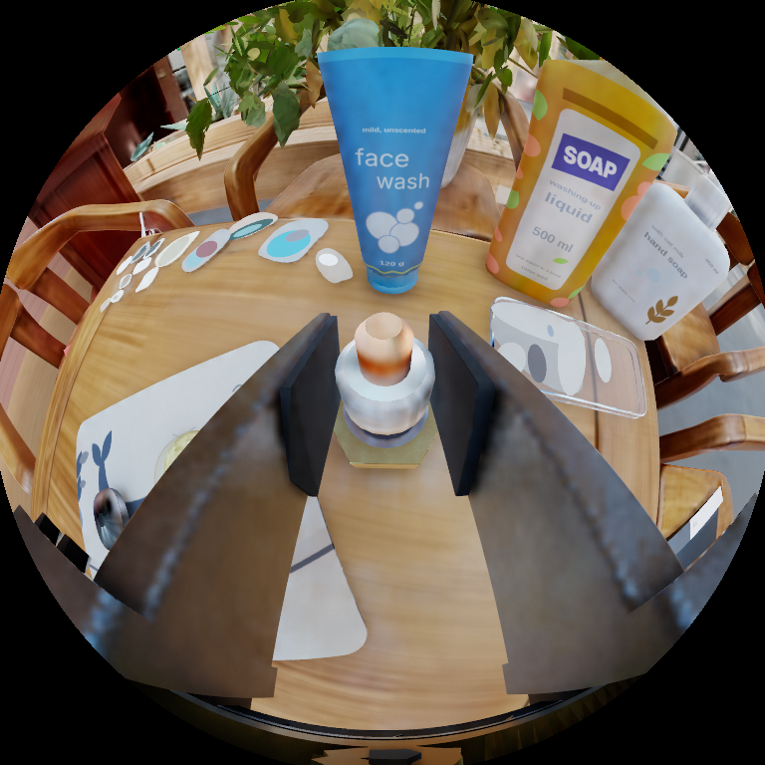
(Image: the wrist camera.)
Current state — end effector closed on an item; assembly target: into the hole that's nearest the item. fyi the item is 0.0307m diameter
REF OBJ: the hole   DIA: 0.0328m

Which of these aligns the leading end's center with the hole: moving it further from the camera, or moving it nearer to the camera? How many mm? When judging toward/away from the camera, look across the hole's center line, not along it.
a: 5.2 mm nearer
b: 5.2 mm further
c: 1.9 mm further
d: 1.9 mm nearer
b
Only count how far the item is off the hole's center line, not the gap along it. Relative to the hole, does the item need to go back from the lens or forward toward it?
Back from the lens, 5.2 mm.
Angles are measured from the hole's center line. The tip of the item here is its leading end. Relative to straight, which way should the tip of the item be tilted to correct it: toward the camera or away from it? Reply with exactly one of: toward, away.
away
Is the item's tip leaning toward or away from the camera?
It's leaning toward the camera.
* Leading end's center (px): (386, 394)
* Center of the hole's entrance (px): (385, 405)
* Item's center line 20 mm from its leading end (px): (384, 362)
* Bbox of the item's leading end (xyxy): [343, 358, 428, 434]
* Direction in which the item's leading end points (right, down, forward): [0.03, 0.51, 0.86]
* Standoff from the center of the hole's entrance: 31.2 mm
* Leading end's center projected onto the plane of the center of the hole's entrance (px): (386, 416)
